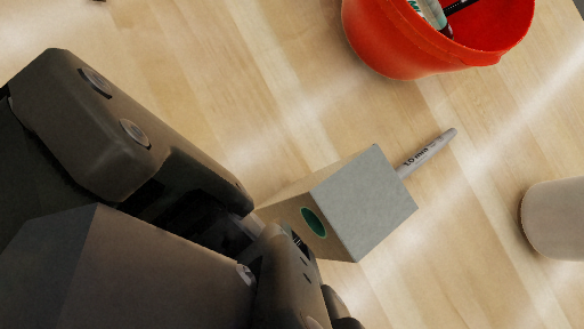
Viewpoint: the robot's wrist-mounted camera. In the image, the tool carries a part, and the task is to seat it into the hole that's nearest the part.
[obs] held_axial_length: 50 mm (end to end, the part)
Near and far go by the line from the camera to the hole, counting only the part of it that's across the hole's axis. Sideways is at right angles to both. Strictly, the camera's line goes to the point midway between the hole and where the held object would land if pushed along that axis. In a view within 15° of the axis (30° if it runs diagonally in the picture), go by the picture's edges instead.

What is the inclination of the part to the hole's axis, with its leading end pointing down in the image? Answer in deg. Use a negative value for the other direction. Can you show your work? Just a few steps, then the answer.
Leading end at (294, 237)
10 mm back along its center line: (277, 253)
If it were straight, that would be at (275, 251)
The difference has a component of 3.0 px down in the image
At about 2.48 px/mm, that's 3.0 / 2.48 = 1.2 mm
Its back end leans asin(1.2 / 10) = 7° that way, so its leading end points up in the image
Answer: -7
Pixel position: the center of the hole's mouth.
(312, 221)
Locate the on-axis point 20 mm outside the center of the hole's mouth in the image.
(276, 249)
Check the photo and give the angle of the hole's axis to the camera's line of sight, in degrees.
70°
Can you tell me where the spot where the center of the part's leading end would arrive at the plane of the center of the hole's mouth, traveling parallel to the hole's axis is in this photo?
(313, 222)
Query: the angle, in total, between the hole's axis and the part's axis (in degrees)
7°
